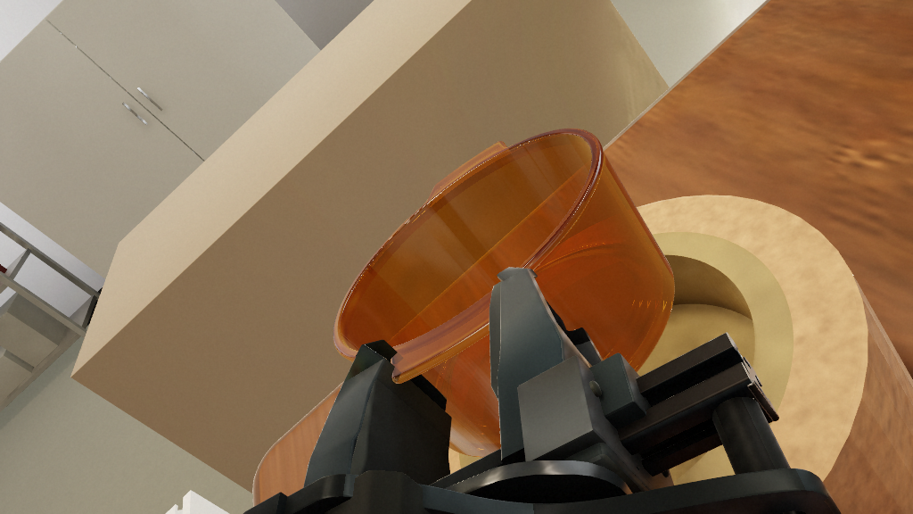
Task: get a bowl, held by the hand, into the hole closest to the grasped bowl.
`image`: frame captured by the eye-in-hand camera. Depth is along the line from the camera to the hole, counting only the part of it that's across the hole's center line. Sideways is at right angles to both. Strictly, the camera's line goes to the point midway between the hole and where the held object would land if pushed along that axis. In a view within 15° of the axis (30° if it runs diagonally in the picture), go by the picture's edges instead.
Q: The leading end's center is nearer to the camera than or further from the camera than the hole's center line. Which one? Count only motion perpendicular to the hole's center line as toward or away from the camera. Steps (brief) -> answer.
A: Leading end at (545, 340), hole at (603, 371)
Gap along the axis ≈ 14.5 mm
Pushed straight in, it lands at (574, 370)
Its miss has a component of 21.4 px further from the camera
Scale that way ≈ 2.45 px/mm
Offset = 21.4 / 2.45 = 8.7 mm
So: further
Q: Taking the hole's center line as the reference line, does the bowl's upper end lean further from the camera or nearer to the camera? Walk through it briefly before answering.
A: If it were straight, the bowl would be seen about 52° from end-on
It's seen about 60° from end-on
Its upper end leans 60 - 52 = 8° further from the camera, so its leading end points nearer to the camera
So: further
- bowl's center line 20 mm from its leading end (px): (503, 290)
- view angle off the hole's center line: 47°
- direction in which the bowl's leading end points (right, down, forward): [0.60, 0.72, 0.35]
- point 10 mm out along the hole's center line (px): (584, 350)
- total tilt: 8°
